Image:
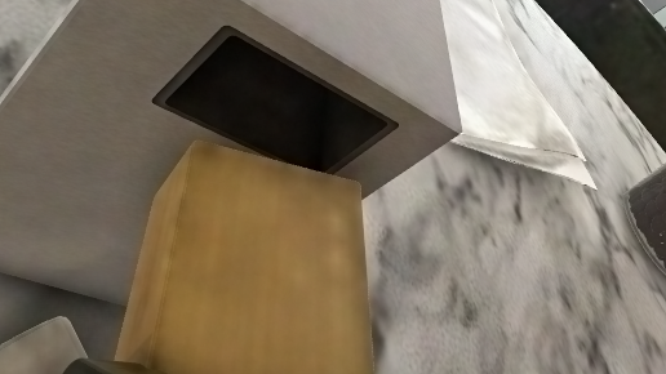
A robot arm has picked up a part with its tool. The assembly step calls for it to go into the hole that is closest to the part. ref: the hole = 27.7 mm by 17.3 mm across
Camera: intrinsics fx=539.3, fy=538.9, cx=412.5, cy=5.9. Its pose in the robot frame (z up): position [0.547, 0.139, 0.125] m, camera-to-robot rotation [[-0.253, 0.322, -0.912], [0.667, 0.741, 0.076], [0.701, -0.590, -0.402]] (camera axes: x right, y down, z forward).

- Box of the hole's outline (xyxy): [162, 33, 389, 176]

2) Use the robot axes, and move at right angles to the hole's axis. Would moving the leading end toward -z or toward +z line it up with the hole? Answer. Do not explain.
+z

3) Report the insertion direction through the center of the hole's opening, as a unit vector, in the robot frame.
[-0.90, -0.44, 0.00]

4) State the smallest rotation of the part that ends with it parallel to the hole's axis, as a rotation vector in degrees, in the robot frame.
[0, 1, -5]

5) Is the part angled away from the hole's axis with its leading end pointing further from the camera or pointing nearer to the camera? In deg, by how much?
1 deg nearer
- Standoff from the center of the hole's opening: 7.3 mm
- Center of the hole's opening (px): [280, 113]

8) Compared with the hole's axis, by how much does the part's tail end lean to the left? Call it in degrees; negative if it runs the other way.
-5

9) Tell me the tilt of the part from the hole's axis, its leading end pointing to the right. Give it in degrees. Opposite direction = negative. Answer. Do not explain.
-5
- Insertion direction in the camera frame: [-0.07, -0.61, 0.79]

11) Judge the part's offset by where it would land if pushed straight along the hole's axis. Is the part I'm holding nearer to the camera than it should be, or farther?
It's farther than it should be.
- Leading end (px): [261, 187]

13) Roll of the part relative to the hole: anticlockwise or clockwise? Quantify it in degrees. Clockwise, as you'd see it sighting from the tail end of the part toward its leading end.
9 deg anticlockwise
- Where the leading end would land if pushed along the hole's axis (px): [268, 146]
